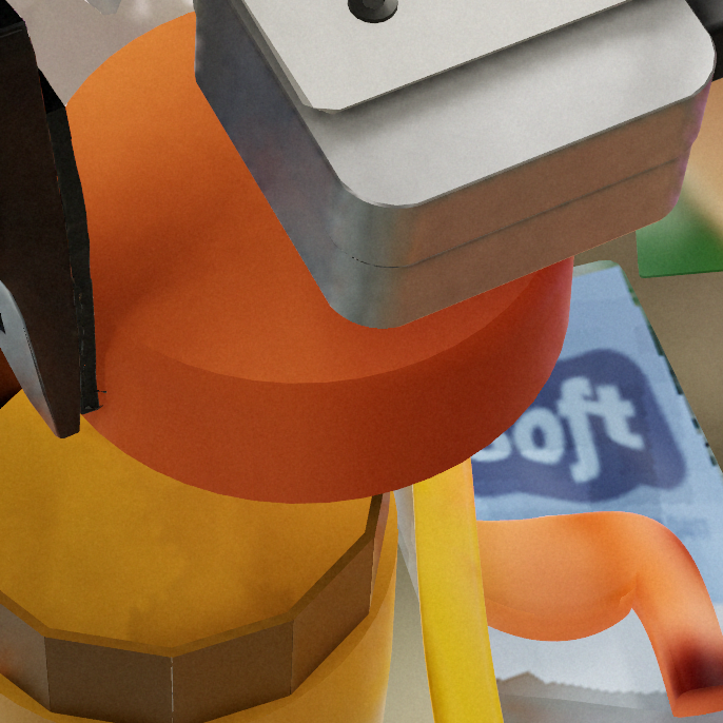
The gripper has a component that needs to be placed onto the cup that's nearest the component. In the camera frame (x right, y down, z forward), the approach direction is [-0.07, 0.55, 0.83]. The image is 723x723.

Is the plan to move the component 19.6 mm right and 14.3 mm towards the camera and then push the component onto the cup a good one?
No. That move goes the wrong way. Tilt the component's top 5.0° towards the camera, pivoting on its lower end. Move the component 19.6 mm left and 14.3 mm towards the camera. Then push it straight on.
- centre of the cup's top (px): [156, 447]
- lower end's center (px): [304, 294]
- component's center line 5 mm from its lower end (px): [304, 270]
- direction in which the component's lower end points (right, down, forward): [-0.04, 0.62, 0.78]
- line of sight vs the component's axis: 39.5°
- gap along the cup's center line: 15.2 mm
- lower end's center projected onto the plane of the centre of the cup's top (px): [302, 358]
